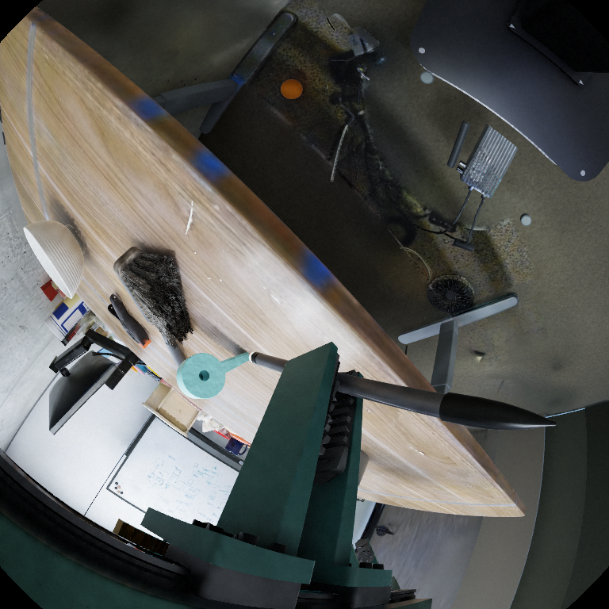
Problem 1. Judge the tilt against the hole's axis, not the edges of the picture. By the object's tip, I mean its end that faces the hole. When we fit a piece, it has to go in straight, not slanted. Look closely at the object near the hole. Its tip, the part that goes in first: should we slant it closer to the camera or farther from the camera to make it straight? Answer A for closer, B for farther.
A
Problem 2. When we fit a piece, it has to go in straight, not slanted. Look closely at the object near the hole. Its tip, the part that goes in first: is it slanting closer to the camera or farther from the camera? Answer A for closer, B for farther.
B
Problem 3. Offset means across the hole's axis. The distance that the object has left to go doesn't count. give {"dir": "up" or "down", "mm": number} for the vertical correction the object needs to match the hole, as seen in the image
{"dir": "down", "mm": 2}
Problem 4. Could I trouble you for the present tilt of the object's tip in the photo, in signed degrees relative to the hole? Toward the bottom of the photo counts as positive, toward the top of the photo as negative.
-16°
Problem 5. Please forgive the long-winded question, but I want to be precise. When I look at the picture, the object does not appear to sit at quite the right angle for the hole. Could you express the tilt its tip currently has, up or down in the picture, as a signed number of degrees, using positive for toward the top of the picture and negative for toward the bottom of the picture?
+16°
